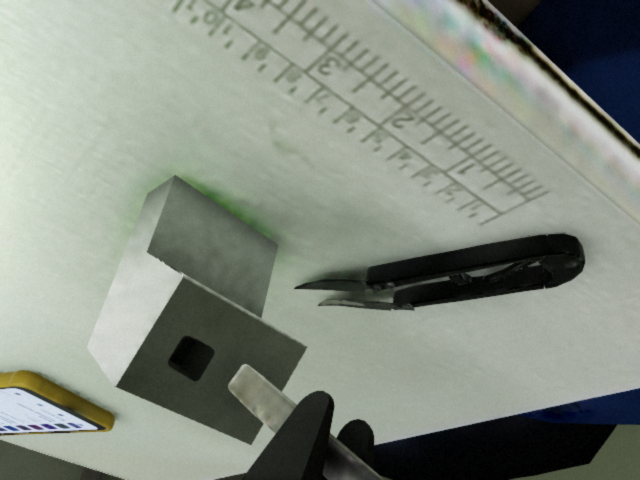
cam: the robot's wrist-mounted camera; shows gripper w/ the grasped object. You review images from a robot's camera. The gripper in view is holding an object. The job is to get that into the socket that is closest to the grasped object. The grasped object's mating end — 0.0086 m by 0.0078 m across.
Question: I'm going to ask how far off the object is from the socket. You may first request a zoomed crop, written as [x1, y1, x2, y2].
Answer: [110, 260, 320, 470]
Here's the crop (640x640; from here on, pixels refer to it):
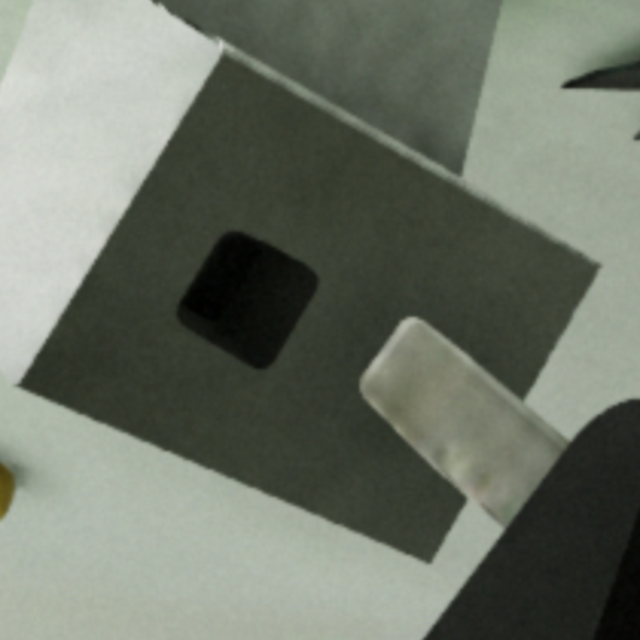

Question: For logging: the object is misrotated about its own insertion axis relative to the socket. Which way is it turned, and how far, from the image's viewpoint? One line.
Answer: clockwise 7 degrees

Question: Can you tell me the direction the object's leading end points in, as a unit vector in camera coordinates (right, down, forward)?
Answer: [-0.51, -0.17, 0.85]

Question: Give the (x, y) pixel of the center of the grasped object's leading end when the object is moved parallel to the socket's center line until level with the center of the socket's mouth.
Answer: (320, 296)

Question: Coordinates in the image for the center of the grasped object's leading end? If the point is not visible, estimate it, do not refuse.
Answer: (391, 356)

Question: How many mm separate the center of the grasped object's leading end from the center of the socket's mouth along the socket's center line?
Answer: 15 mm

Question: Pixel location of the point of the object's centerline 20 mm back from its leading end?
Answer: (503, 453)

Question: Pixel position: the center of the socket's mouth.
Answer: (247, 299)
